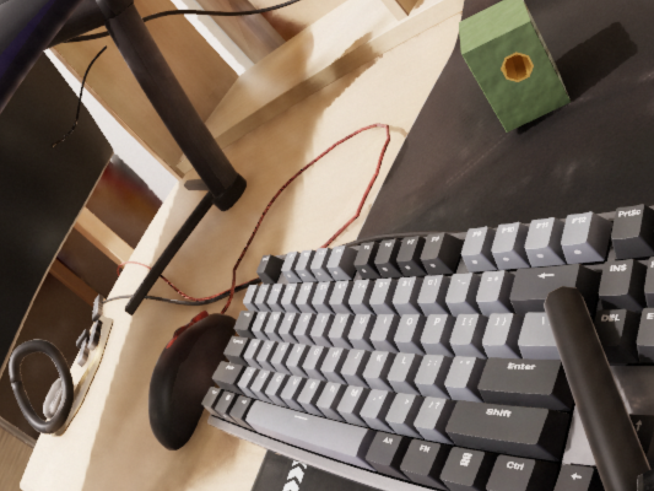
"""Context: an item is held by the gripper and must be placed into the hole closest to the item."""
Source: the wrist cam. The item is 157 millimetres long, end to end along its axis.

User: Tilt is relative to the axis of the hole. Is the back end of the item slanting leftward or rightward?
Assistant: It slants rightward.
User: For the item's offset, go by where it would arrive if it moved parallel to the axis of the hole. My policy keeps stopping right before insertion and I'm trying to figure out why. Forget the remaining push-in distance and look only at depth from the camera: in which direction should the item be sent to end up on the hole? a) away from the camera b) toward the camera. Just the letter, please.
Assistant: b
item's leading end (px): (562, 298)
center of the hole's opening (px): (517, 67)
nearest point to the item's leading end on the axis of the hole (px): (579, 285)
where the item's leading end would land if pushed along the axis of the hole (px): (507, 76)
